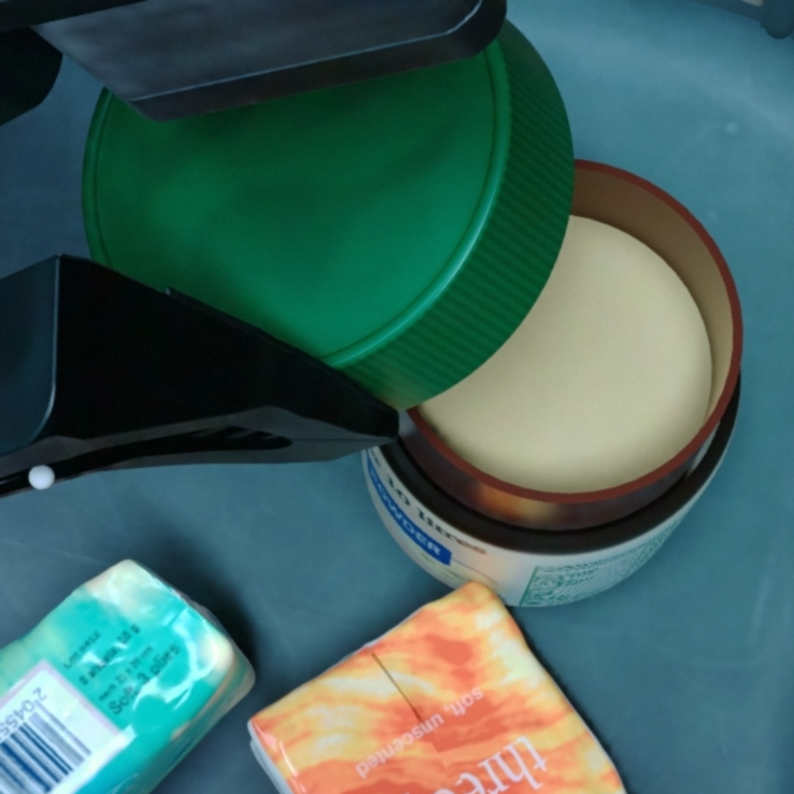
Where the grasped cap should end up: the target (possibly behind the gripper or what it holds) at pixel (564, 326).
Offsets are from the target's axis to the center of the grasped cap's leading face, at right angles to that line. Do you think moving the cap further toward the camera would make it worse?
No
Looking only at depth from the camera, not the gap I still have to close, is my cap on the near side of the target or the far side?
It's on the far side.
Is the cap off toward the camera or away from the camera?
away from the camera
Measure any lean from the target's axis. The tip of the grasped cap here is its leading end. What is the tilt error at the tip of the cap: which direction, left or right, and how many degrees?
Right, 26°
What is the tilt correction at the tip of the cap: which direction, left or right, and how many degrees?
Left, 26°
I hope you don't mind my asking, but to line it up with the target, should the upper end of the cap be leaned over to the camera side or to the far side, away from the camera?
Far side
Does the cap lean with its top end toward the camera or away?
toward
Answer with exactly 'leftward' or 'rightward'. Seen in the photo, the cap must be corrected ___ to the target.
rightward
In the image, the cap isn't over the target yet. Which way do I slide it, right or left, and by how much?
Right, 34.1 mm
